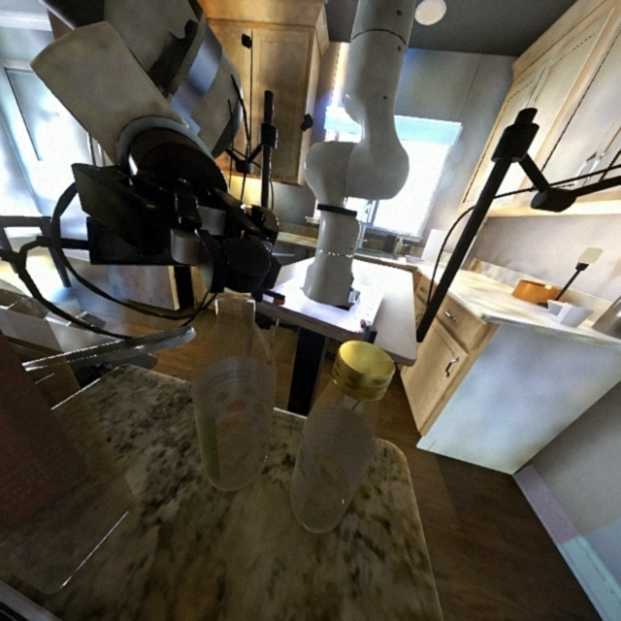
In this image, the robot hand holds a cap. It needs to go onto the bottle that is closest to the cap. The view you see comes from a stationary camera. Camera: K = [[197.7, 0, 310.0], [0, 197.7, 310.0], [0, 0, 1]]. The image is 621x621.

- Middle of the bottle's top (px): [236, 300]
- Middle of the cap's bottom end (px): [238, 274]
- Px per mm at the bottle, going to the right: 1.6
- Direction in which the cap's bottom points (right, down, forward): [-0.53, 0.53, 0.67]
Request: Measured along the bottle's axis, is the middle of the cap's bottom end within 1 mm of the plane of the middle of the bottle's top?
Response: No
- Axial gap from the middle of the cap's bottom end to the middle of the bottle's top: 0.0179 m
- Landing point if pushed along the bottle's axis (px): [239, 300]
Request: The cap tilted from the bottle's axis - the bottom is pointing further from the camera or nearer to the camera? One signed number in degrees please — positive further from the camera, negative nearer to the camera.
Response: 29
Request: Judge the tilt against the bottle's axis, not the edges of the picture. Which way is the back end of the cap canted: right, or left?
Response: It's canted right.
